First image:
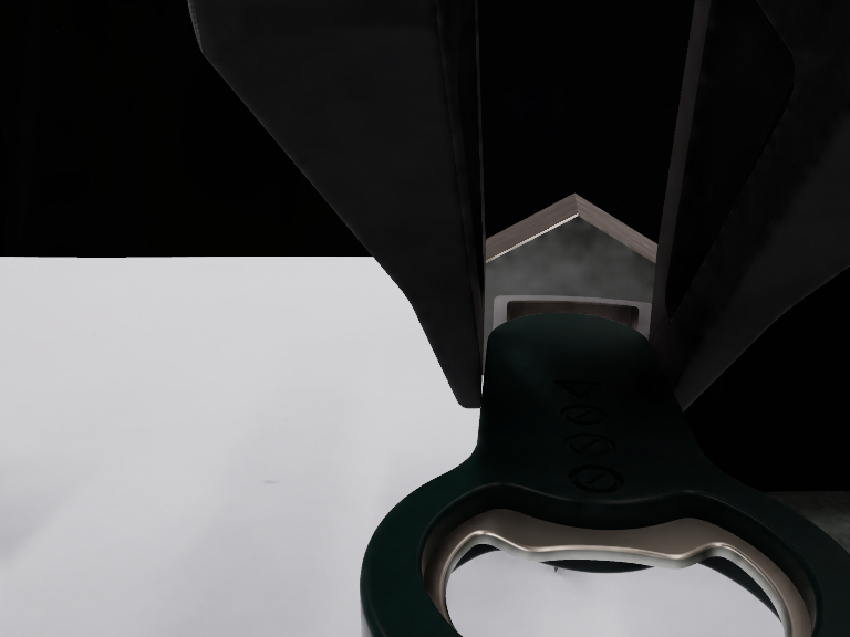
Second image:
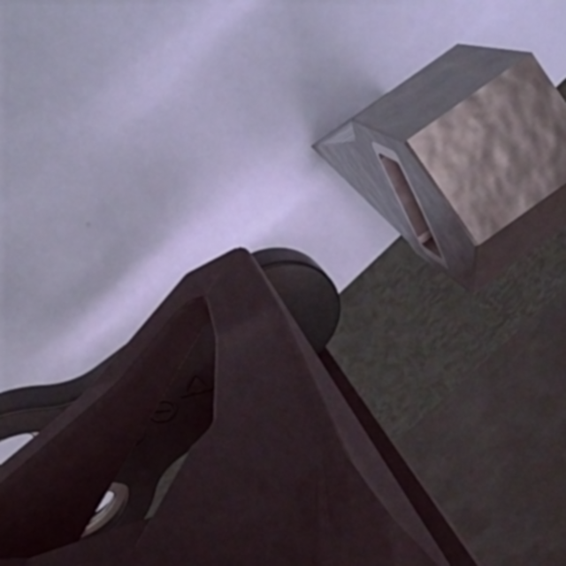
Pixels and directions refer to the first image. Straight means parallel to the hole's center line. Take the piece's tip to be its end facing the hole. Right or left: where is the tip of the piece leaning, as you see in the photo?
left
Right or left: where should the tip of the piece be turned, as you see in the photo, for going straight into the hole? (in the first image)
right
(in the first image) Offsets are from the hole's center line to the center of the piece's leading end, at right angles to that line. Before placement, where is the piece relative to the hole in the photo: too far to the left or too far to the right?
It's too far to the left.
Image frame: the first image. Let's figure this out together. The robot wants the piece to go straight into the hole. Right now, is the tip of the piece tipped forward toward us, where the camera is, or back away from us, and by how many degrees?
Forward toward us, 2 degrees.
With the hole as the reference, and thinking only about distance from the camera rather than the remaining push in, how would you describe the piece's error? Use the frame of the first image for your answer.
Closer to the camera than the target
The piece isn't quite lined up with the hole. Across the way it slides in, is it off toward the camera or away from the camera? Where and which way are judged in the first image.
toward
